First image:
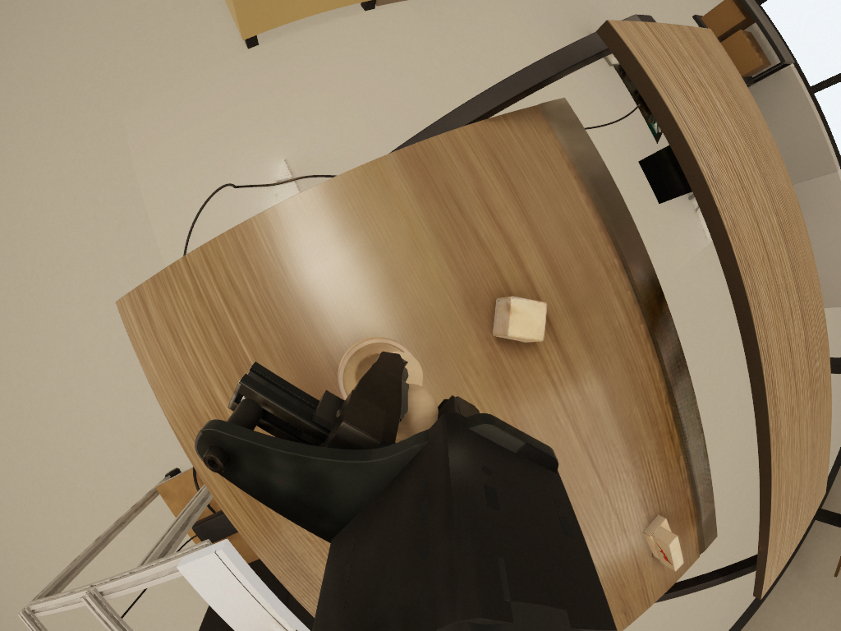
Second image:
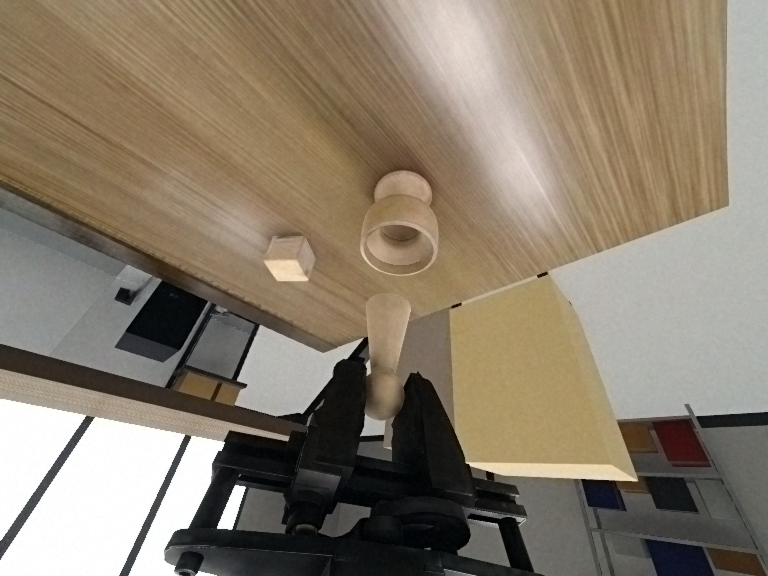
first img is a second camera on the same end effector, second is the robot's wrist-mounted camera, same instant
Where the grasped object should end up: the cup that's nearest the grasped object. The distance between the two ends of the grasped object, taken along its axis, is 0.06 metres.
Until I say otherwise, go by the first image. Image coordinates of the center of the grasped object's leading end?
(396, 376)
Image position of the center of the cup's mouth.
(379, 379)
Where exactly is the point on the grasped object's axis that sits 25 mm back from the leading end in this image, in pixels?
(402, 392)
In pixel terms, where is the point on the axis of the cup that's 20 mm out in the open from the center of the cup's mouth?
(383, 384)
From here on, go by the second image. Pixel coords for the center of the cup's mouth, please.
(398, 251)
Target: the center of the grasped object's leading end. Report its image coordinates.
(388, 307)
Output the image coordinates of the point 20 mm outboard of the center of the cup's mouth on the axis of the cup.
(395, 277)
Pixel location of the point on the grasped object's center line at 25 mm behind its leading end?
(385, 346)
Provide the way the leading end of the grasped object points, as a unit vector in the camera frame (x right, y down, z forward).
[0.07, -0.71, 0.70]
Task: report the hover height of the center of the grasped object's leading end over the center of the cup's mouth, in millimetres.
36.6 mm
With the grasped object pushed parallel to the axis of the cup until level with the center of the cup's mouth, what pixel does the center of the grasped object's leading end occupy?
(393, 259)
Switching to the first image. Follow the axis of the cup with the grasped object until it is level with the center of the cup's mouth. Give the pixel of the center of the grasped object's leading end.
(387, 368)
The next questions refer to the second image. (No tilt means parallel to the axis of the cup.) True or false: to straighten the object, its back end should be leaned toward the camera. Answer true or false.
false
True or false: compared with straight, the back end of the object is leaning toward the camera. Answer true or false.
true
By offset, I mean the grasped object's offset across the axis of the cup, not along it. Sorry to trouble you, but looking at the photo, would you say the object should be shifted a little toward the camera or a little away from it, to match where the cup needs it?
toward
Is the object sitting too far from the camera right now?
Yes
